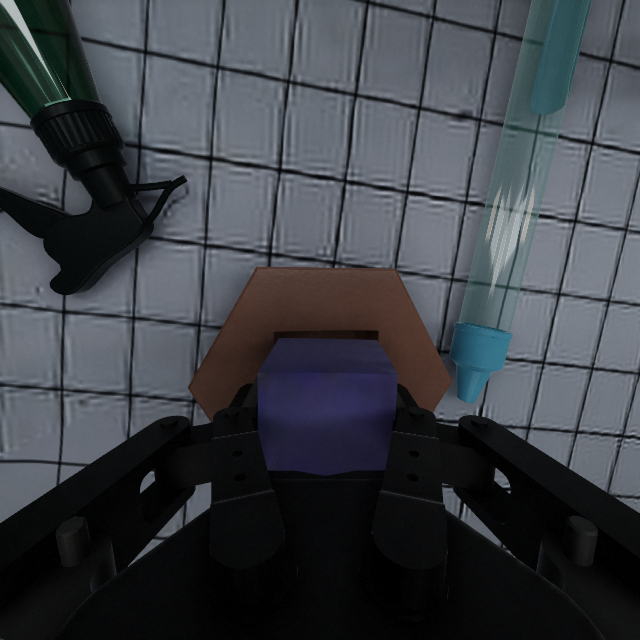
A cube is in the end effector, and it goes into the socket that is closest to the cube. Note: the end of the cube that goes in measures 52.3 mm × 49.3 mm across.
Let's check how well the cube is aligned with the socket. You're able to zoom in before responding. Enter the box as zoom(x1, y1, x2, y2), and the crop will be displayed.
zoom(180, 270, 410, 500)
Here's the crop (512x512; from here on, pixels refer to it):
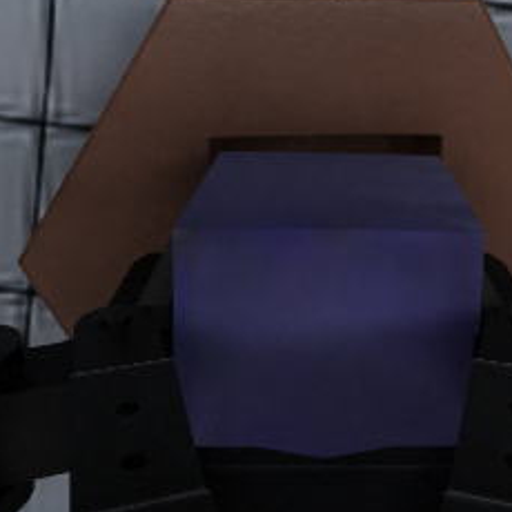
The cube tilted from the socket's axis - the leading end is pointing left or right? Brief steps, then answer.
Leading end at (326,261)
50 mm back along its center line: (334,381)
If it were straight, that would be at (366,368)
The difference has a component of 35.3 px left
At about 6.18 px/mm, that's 35.3 / 6.18 = 5.7 mm
Its rear end leans asin(5.7 / 50) = 7° that way, so its leading end points right
Answer: Right
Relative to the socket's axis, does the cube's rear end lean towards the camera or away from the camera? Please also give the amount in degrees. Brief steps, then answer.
Leading end at (326,261)
50 mm back along its center line: (334,381)
If it were straight, that would be at (366,368)
The difference has a component of 1.6 px away from the camera
At about 5.69 px/mm, that's 1.6 / 5.69 = 0.3 mm
Its rear end leans asin(0.3 / 50) = 0° that way
Answer: 0°
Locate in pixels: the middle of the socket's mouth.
(325,255)
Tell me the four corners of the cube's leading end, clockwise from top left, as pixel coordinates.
(220,150), (439,155), (427,365), (220,361)
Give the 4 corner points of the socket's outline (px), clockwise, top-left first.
(206,135), (443,133), (434,365), (207,375)
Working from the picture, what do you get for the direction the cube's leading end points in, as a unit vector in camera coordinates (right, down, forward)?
[0.00, -0.19, 0.98]
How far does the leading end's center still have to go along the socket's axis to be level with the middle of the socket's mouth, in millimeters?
4.2 mm
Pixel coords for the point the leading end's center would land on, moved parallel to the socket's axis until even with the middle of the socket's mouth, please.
(324,255)
